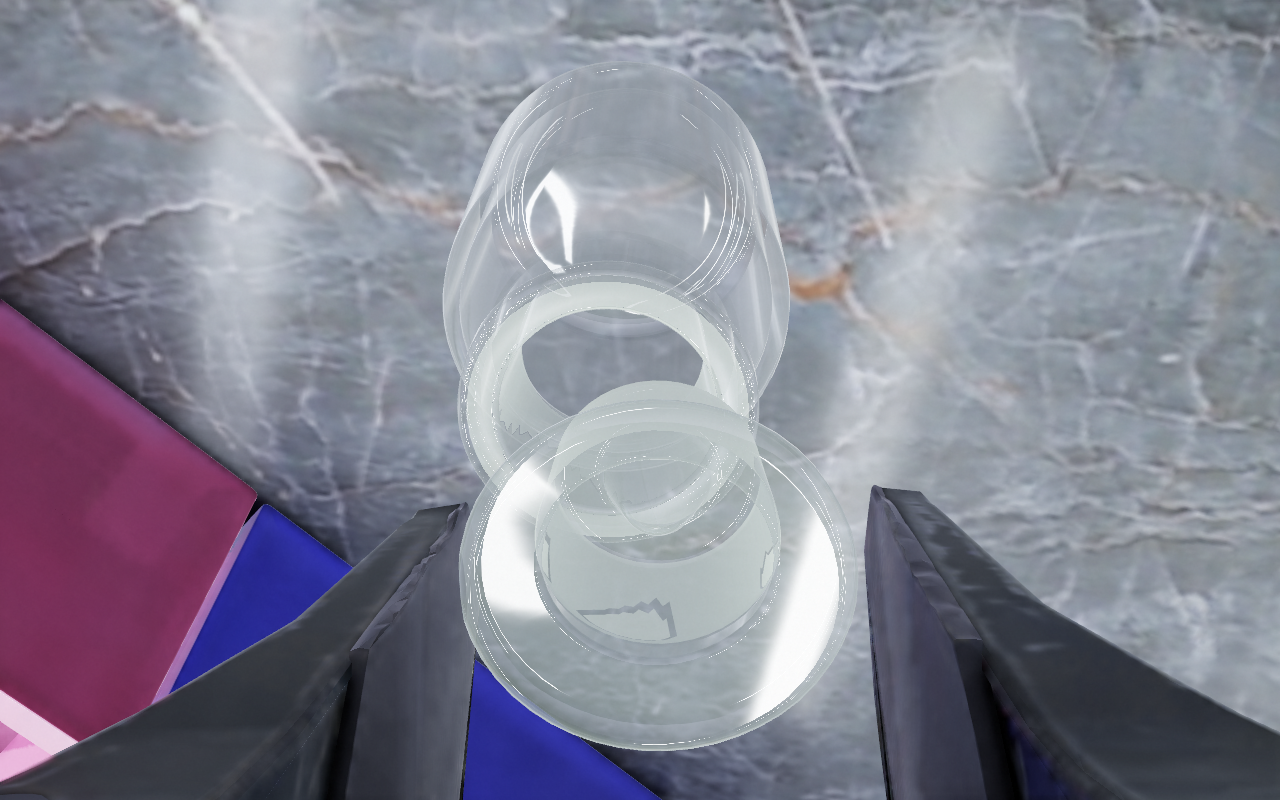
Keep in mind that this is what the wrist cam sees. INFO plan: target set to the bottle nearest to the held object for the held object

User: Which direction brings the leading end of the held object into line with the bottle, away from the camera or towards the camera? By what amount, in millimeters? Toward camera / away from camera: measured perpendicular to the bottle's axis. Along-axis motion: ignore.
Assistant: 3.1 mm towards
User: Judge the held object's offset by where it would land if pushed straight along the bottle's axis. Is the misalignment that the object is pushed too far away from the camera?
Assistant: Yes
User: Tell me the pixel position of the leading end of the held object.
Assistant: (657, 474)
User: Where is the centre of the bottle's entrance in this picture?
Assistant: (608, 413)
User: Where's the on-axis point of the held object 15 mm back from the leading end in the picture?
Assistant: (657, 545)
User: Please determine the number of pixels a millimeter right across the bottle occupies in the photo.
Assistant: 8.9
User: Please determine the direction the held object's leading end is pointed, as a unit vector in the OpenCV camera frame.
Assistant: [0.01, -0.43, 0.91]
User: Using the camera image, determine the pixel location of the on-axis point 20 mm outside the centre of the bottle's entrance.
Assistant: (601, 499)
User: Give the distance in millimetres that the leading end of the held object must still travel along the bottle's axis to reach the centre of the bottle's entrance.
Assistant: 8.3 mm
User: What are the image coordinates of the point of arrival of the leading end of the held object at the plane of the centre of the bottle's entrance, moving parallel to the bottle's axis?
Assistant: (657, 440)
